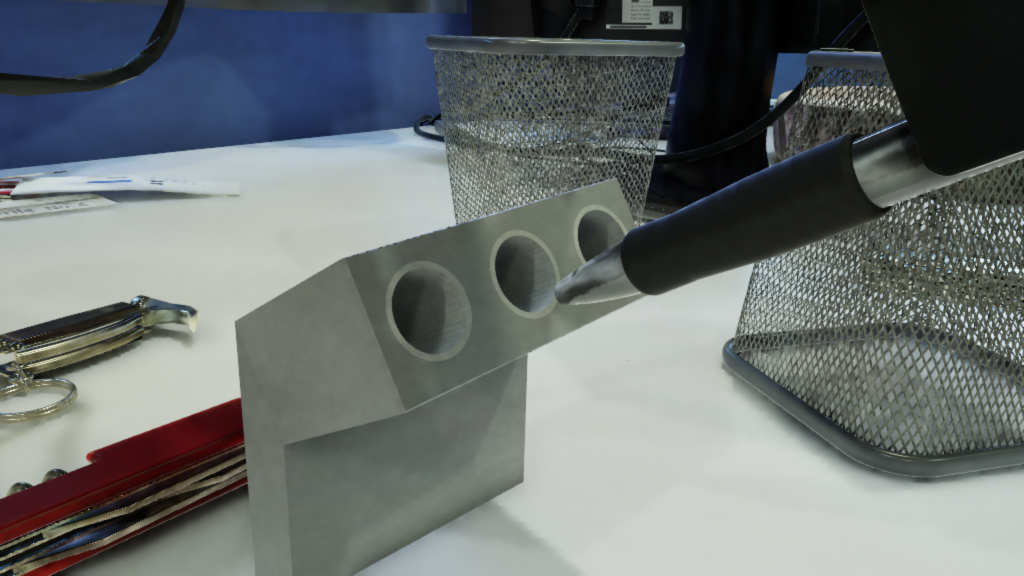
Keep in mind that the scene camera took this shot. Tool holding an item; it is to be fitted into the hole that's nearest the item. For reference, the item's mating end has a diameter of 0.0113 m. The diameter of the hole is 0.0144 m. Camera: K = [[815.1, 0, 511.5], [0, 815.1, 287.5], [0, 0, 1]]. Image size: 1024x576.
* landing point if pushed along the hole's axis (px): [543, 300]
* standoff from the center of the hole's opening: 5.2 mm

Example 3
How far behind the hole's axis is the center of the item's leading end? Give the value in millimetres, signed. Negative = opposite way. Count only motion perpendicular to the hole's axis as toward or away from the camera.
+1.5

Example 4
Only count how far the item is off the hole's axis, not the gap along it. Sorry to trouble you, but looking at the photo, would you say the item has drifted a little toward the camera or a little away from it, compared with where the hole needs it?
away
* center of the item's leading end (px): [563, 293]
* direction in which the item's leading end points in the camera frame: [-0.63, 0.26, 0.73]
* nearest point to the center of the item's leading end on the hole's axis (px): [545, 265]
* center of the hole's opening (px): [526, 273]
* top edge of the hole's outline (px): [511, 236]
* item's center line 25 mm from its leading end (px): [672, 251]

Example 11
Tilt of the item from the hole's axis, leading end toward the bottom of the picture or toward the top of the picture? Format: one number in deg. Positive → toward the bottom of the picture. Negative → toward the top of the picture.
+0.6
